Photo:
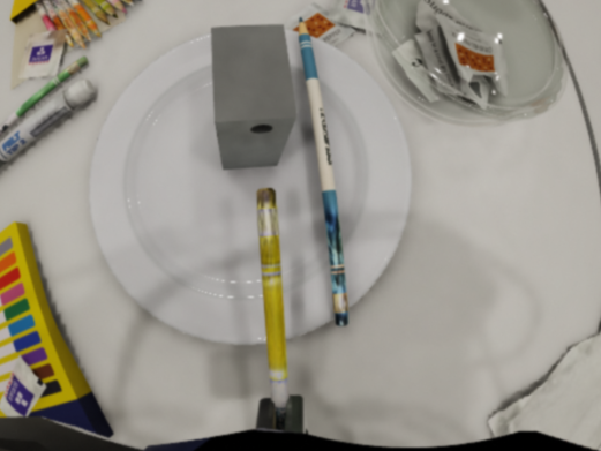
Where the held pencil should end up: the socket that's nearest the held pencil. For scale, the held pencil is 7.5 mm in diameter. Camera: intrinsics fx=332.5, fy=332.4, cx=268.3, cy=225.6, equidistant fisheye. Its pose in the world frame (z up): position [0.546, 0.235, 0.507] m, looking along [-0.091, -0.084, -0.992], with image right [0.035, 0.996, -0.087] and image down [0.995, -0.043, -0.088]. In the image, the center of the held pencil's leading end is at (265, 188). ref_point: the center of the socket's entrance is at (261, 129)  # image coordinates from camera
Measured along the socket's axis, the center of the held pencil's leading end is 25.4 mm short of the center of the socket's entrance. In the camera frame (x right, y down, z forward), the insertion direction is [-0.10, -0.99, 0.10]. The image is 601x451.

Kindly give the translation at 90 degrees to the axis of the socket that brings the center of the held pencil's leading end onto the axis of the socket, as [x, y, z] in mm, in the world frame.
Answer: [0.0, 0.3, -5.4]
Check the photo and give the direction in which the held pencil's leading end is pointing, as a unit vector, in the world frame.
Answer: [-0.99, -0.02, 0.11]
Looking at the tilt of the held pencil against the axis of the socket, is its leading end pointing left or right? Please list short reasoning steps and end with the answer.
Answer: Leading end at (265, 188)
50 mm back along its center line: (275, 324)
If it were straight, that would be at (279, 327)
The difference has a component of 3.7 px left
At about 2.75 px/mm, that's 3.7 / 2.75 = 1.3 mm
Its back end leans asin(1.3 / 50) = 1° that way, so its leading end points right
So: Right
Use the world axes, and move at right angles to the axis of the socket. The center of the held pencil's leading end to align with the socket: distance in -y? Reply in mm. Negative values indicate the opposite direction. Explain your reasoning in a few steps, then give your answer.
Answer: Move right ≈ 0.7 mm, along [-0.06, 1.00, -0.07]
Move away from the camera ≈ 5.4 mm, along [0.00, -0.07, -1.00]
y: 0.7 × 1.0 + 5.4 × -0.07 = 0.3 mm
So: -0.3
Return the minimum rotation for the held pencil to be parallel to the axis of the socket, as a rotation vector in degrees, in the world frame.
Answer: [0, -6, 2]
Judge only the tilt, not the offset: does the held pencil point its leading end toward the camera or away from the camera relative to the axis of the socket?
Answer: Toward
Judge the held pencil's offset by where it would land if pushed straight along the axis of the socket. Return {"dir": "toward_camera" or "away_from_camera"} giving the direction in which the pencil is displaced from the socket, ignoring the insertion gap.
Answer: {"dir": "toward_camera"}
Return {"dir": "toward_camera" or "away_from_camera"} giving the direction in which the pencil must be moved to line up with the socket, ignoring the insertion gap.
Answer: {"dir": "away_from_camera"}
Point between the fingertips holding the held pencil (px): (282, 416)
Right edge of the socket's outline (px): (273, 128)
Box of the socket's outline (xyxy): [250, 124, 272, 133]
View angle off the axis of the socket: 68°
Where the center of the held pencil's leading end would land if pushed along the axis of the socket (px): (259, 123)
